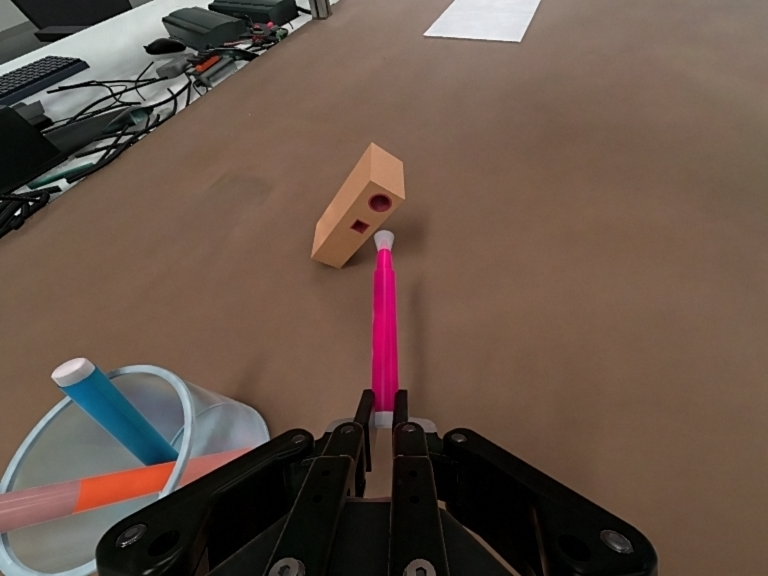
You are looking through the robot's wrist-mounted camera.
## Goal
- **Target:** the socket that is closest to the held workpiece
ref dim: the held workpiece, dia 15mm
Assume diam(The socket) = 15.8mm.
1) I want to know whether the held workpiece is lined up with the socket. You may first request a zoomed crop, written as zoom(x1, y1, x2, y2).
zoom(310, 160, 470, 320)
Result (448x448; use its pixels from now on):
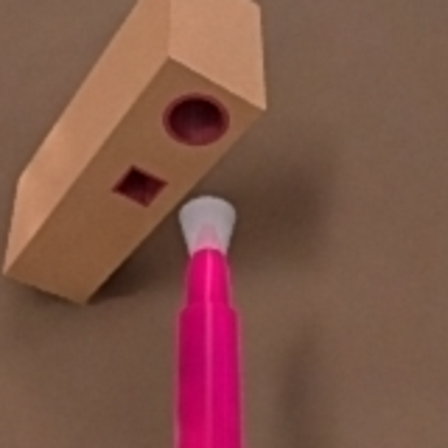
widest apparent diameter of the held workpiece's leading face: 52 px
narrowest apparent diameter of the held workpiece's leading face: 35 px
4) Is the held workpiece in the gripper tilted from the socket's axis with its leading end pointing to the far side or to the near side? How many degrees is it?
0.5° to the near side
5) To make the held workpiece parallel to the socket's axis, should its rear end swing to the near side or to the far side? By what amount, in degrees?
0.5° to the near side
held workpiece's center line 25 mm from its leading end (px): (208, 286)
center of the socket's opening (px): (196, 120)
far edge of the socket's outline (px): (196, 141)
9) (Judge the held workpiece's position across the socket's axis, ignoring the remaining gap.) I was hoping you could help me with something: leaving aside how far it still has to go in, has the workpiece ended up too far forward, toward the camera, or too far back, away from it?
back
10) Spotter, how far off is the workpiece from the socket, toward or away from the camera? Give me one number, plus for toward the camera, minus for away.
-2 mm
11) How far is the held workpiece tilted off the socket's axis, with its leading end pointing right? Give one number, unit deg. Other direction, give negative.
-0.2
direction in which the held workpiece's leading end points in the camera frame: [0.00, -0.85, 0.52]
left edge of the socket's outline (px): (168, 120)
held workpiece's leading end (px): (207, 211)
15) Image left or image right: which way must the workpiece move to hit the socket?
Image left
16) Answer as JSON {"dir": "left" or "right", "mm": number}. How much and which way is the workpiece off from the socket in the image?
{"dir": "right", "mm": 3}
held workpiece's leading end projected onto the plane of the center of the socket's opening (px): (207, 125)
